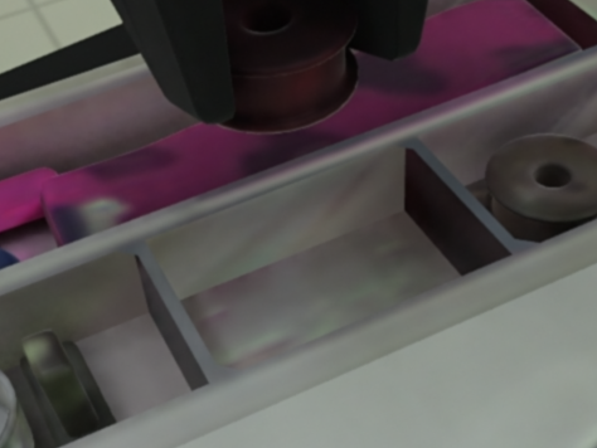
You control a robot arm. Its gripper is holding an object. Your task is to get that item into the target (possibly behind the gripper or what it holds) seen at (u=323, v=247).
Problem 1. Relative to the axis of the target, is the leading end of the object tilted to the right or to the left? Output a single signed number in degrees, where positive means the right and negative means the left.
-0.3
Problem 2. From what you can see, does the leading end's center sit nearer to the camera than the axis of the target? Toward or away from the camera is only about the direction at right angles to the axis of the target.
Yes
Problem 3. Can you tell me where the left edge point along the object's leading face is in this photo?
(185, 85)
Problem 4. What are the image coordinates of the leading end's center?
(271, 78)
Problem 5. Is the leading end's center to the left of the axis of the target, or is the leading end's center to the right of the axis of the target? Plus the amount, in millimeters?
Left, 4.9 mm
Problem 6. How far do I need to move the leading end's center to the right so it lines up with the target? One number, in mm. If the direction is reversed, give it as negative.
4.9
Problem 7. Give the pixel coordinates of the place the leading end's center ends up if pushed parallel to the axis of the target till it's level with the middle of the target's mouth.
(290, 263)
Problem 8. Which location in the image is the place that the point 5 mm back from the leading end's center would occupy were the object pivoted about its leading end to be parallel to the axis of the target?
(268, 43)
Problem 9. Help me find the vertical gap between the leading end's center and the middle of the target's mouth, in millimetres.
31.8 mm
